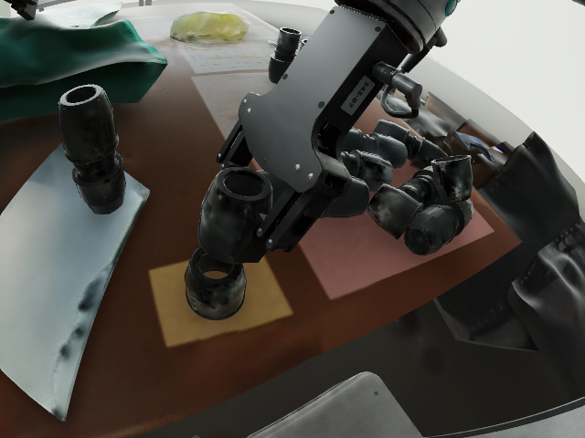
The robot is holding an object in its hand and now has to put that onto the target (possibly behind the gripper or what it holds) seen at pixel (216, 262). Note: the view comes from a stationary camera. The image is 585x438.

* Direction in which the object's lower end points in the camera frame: [-0.29, 0.71, 0.64]
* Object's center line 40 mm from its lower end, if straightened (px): (236, 195)
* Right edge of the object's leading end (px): (265, 241)
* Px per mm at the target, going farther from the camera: 1.3
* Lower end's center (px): (231, 236)
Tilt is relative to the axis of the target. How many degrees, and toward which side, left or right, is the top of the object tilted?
4 degrees, right
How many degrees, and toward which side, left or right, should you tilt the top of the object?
4 degrees, left
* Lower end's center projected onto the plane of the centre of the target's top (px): (231, 242)
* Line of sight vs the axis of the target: 31 degrees
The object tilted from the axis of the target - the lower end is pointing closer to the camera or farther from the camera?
Closer
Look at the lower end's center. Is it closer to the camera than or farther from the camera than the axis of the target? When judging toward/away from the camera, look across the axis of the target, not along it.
Farther
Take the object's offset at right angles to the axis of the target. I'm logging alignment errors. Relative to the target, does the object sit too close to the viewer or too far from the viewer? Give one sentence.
It sits too far from the viewer.
